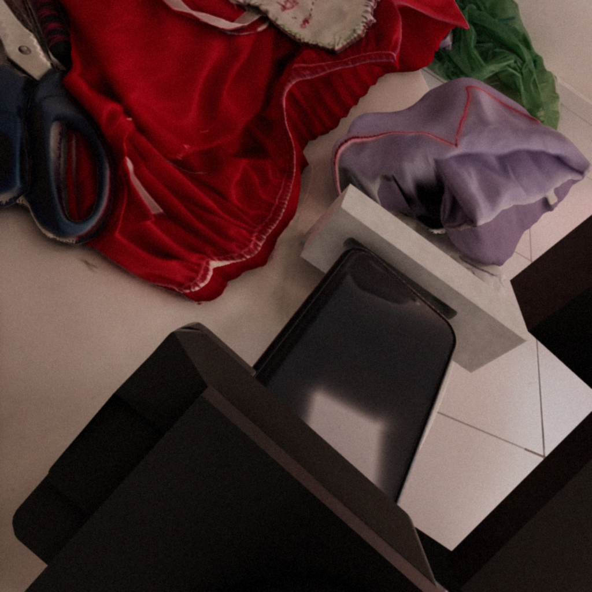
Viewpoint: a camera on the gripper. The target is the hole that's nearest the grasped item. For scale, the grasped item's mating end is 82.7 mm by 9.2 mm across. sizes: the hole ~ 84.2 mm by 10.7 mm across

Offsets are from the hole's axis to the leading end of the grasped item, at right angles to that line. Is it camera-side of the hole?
Yes.

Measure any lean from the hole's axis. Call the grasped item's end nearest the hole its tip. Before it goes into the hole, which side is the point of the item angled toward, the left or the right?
It's angled toward the right.

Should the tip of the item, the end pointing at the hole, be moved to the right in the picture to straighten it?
No

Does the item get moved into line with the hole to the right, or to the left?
left
